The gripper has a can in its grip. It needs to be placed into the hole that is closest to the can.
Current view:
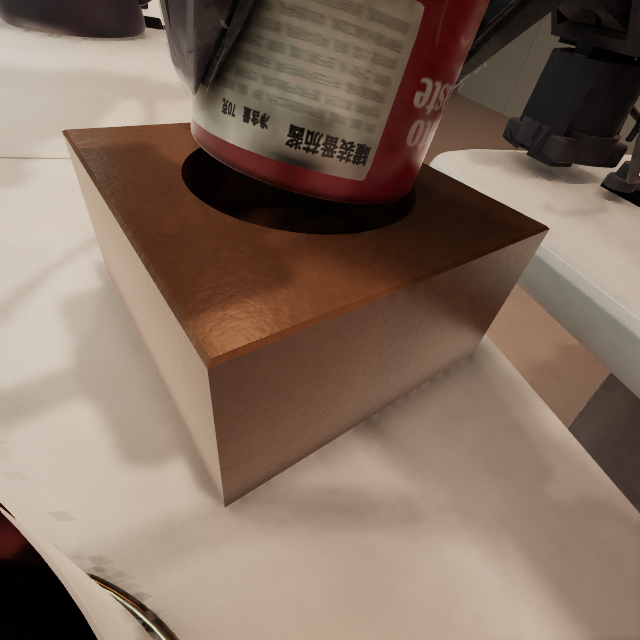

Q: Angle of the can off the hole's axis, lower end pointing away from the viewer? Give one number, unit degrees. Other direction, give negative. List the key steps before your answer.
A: If it were straight, the can would be seen about 71° from end-on
It's seen about 75° from end-on
Its back end leans 75 - 71 = 4° away from the viewer, so its lower end points toward the viewer
Answer: -4

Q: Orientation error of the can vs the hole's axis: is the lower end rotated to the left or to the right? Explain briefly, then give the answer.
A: Lower end at (305, 157)
20 mm back along its center line: (328, 58)
If it were straight, that would be at (315, 56)
The difference has a component of 12.6 px to the right
At about 4.91 px/mm, that's 12.6 / 4.91 = 2.6 mm
Its back end leans asin(2.6 / 20) = 7° that way, so its lower end points to the left
Answer: left

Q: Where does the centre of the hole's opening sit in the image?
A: (303, 174)

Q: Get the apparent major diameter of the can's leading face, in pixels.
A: 226 px

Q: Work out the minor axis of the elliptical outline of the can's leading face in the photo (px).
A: 64 px

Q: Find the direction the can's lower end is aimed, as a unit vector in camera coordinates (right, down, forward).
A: [-0.25, 0.75, 0.60]

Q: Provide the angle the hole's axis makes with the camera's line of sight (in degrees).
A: 69°

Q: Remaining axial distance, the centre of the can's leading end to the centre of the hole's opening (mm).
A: 4.0 mm

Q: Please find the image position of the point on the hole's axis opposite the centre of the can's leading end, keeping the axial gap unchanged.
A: (304, 157)

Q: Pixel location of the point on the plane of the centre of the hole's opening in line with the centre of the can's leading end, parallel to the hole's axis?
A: (304, 174)
